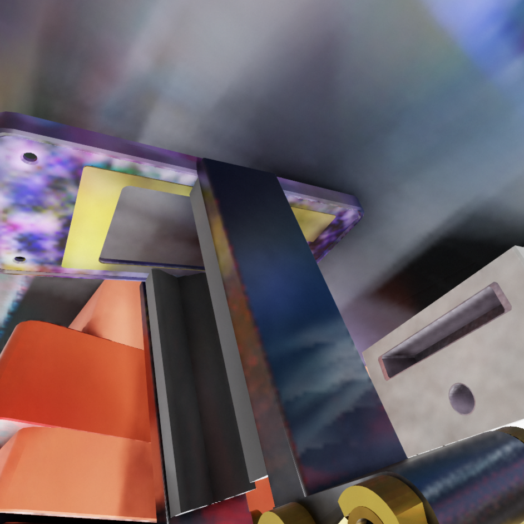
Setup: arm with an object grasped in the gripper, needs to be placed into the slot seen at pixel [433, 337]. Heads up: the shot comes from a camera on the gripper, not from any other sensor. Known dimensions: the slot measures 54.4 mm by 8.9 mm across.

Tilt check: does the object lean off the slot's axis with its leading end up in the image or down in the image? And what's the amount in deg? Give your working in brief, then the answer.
Leading end at (324, 248)
50 mm back along its center line: (201, 232)
If it were straight, that would be at (197, 230)
The difference has a component of 3.3 px down in the image
At about 3.13 px/mm, that's 3.3 / 3.13 = 1.1 mm
Its back end leans asin(1.1 / 50) = 1° that way, so its leading end points up in the image
Answer: Up, 1°

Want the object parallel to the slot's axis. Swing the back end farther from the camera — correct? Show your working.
If it were straight, the object would be seen about 56° from end-on
It's seen about 51° from end-on
Its back end leans 56 - 51 = 5° closer to the camera, so its leading end points farther from the camera
Answer: Yes

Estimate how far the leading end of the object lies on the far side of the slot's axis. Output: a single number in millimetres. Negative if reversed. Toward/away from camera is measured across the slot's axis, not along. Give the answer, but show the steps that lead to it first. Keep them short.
Leading end at (324, 248), slot at (433, 337)
Gap along the axis ≈ 28.3 mm
Pushed straight in, it lands at (380, 256)
Its miss has a component of 57.1 px farther from the camera
Scale that way ≈ 1.98 px/mm
Offset = 57.1 / 1.98 = 28.8 mm
Answer: 28.8
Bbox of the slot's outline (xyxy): [381, 285, 506, 378]
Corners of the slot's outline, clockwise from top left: (381, 356), (490, 285), (506, 311), (389, 378)
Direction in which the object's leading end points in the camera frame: [0.83, 0.11, 0.55]
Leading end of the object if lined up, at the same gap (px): (370, 336)
